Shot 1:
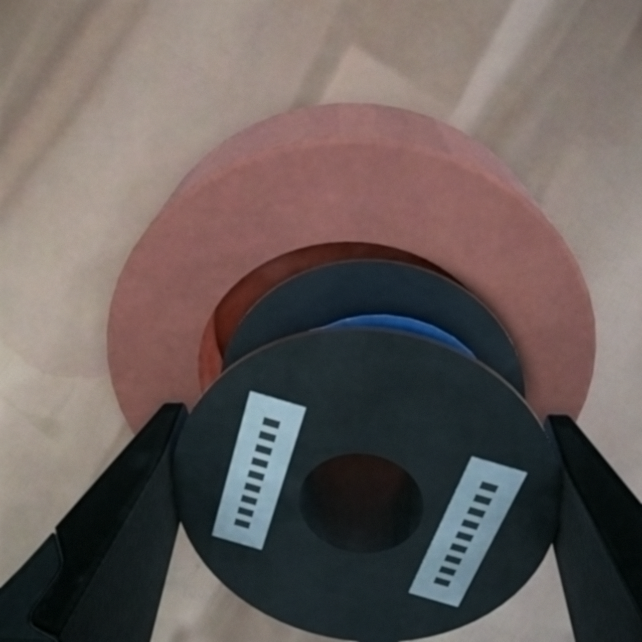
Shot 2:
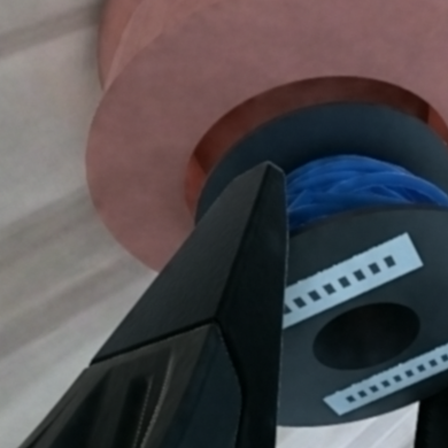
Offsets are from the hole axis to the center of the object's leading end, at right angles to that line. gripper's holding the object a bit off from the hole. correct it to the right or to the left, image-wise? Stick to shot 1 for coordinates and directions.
to the left
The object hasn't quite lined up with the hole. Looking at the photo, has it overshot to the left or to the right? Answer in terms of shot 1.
It has overshot to the right.
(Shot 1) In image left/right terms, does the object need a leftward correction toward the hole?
Yes
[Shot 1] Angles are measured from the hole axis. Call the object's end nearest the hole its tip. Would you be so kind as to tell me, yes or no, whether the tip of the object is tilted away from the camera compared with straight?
Yes
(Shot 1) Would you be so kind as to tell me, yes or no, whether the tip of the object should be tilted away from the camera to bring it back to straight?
No
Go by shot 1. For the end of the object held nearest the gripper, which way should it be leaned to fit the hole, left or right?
right
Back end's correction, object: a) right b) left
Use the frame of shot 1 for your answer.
a
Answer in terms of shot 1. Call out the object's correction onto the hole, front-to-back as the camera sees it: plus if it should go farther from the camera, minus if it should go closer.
-2.5 mm
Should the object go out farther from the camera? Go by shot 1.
No
